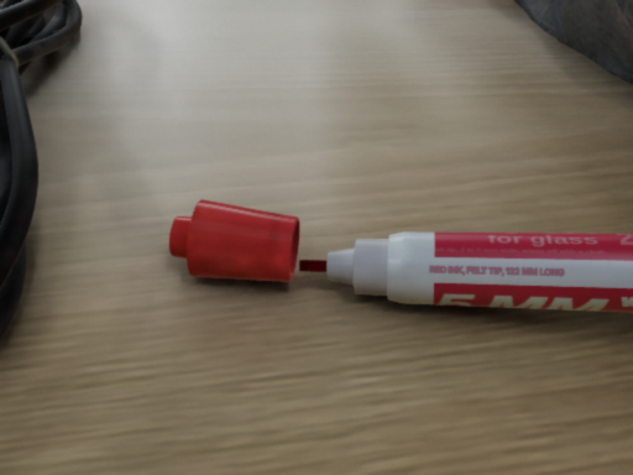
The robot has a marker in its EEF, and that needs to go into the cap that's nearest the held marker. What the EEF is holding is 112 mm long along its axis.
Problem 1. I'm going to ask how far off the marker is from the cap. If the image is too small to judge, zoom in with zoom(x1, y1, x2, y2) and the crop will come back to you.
zoom(250, 140, 450, 340)
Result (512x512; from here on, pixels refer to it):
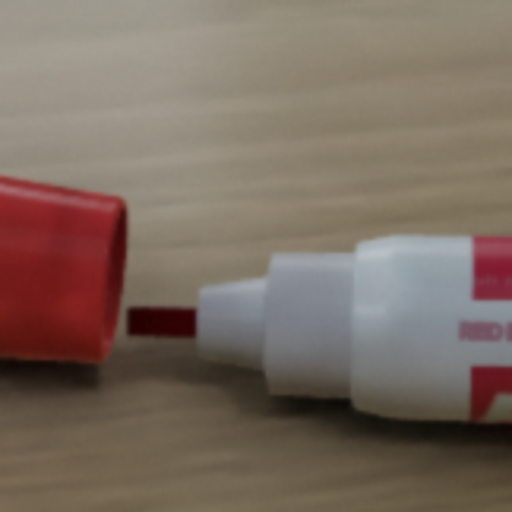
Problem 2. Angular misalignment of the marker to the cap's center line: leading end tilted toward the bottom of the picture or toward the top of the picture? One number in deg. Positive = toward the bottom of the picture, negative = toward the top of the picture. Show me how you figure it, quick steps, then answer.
Leading end at [129, 321]
30 mm back along its center line: [461, 328]
If it were straight, that would be at [458, 359]
The difference has a component of 30.9 px toward the top of the picture
At about 11.17 px/mm, that's 30.9 / 11.17 = 2.8 mm
Its tail end leans asin(2.8 / 30) = 5° that way, so its leading end points toward the bottom of the picture
Final answer: 5
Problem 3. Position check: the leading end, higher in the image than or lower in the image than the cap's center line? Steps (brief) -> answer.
Leading end at [129, 321], cap at [114, 280]
Gap along the axis ≈ 1.8 mm
Pushed straight in, it lands at [110, 318]
Its miss has a component of 38.6 px toward the bottom of the picture
Scale that way ≈ 10.93 px/mm
Offset = 38.6 / 10.93 = 3.5 mm
Final answer: Lower
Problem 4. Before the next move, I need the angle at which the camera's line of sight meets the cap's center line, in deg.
83°
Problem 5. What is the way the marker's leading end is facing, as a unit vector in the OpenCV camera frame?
[-0.99, -0.02, 0.14]
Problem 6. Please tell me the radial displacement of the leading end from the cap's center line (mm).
3.5 mm
